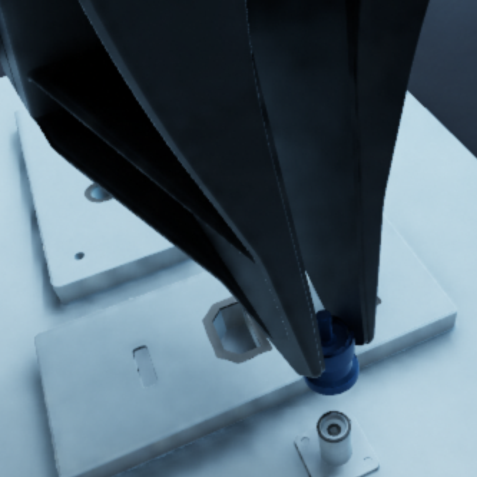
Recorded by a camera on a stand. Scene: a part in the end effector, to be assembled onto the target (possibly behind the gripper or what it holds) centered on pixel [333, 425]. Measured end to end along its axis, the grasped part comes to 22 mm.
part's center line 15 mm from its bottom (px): (325, 333)
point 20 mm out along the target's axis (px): (329, 384)
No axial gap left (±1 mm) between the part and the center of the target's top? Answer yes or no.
no
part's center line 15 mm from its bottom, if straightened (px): (328, 338)
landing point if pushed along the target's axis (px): (332, 388)
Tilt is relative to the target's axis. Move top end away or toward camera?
toward
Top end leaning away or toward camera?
away
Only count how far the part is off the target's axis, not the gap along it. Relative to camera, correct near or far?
Near
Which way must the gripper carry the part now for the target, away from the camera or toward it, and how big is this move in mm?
Toward the camera, 10.3 mm.
